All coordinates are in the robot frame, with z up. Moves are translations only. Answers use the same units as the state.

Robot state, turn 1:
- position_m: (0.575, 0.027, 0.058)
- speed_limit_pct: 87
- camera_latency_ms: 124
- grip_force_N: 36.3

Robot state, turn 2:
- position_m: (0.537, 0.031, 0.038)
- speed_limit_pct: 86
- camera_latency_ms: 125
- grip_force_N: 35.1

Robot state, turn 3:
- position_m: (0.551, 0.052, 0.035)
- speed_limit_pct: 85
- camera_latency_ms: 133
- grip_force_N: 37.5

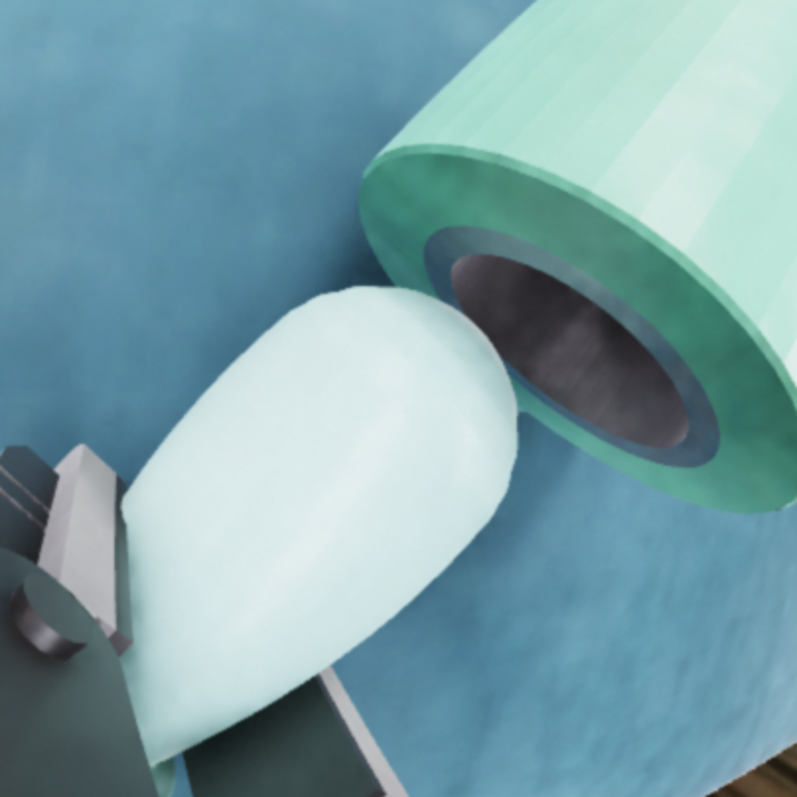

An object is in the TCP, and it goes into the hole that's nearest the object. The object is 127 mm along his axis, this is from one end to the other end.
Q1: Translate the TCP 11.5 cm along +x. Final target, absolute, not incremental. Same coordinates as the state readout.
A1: (0.666, 0.052, 0.035)
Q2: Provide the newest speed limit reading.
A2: 85%
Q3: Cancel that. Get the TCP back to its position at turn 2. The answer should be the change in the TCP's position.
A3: (-0.014, -0.021, 0.003)
